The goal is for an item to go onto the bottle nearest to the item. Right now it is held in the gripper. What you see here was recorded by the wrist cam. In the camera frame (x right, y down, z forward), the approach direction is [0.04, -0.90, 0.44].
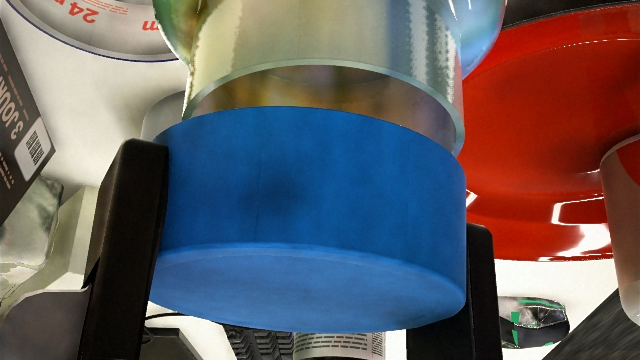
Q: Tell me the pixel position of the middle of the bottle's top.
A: [322, 141]
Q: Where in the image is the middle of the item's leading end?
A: [304, 182]
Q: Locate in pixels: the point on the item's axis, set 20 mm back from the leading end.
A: [296, 285]
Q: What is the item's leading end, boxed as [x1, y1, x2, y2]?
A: [143, 105, 465, 234]
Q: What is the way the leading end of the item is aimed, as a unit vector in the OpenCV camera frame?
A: [0.06, -0.92, 0.39]
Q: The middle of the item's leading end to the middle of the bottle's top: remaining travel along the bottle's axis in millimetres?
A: 6.6 mm
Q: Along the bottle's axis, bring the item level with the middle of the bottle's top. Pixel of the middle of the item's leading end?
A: [305, 150]
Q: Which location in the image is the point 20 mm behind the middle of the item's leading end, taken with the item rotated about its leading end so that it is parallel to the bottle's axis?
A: [298, 284]
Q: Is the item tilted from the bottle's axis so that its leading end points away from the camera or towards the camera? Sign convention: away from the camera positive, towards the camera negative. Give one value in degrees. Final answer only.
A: -3
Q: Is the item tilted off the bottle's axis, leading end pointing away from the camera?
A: No
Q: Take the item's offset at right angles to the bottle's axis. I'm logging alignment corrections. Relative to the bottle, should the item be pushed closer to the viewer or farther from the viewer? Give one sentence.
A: It should be pushed closer to the viewer.
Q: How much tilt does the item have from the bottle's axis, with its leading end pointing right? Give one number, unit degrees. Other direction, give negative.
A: 1
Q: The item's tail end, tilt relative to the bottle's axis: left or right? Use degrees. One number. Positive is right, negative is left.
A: -1
